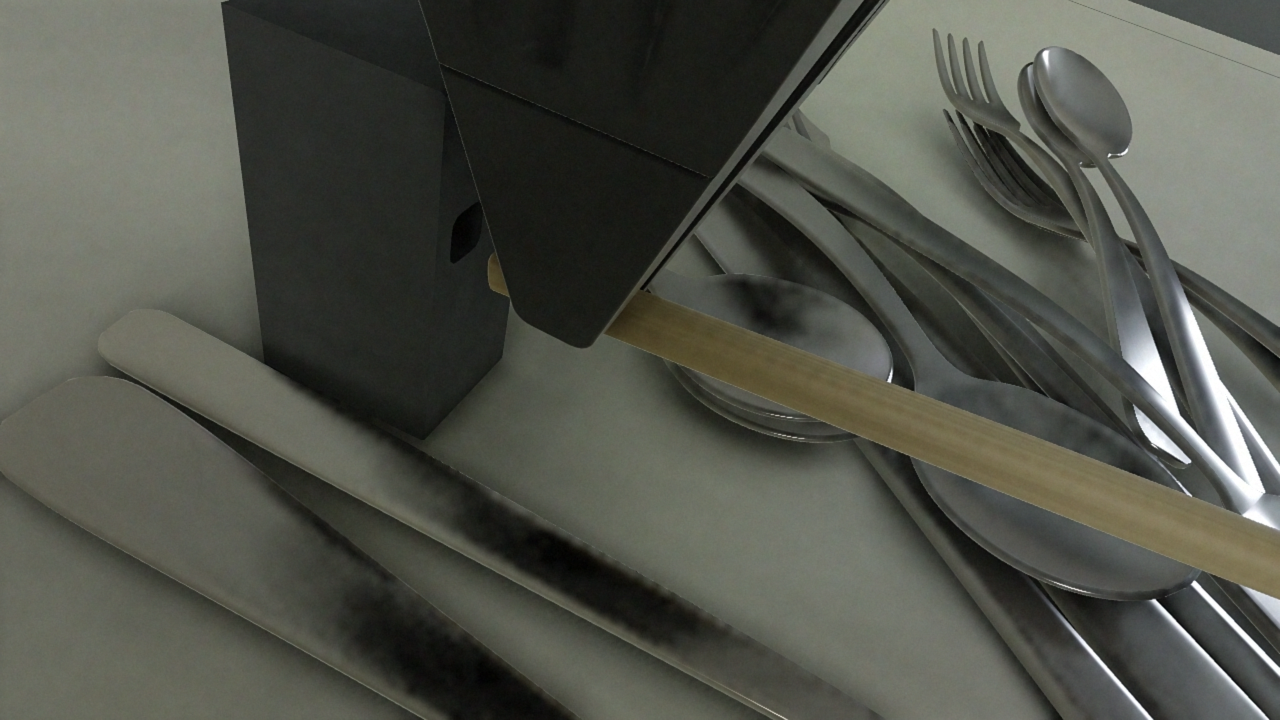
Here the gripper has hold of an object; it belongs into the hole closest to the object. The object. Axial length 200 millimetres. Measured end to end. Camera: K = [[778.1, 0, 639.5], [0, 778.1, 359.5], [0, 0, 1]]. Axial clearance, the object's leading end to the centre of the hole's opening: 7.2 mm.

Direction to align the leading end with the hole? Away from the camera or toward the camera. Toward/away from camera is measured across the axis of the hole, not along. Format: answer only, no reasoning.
away
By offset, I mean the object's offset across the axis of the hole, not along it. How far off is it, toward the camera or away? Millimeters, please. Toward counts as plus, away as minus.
+3 mm
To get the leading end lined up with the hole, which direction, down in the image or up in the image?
up
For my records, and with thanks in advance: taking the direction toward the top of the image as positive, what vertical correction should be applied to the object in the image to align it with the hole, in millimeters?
+2 mm
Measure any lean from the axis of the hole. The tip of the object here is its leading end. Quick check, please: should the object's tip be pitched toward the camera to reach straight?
Yes
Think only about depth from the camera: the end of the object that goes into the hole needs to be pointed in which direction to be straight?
Toward the camera
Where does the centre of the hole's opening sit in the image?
[467, 232]
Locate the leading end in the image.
[498, 264]
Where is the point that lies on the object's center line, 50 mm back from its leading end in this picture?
[864, 405]
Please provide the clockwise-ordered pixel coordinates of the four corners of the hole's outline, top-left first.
[452, 219], [484, 196], [479, 243], [449, 268]
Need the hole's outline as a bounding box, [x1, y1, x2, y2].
[449, 196, 484, 268]
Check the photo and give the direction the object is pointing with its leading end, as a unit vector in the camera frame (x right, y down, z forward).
[-0.89, -0.36, 0.29]
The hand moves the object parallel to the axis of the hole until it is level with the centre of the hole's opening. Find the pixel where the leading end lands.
[451, 243]
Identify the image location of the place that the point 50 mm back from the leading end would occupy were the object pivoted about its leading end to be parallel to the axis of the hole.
[854, 421]
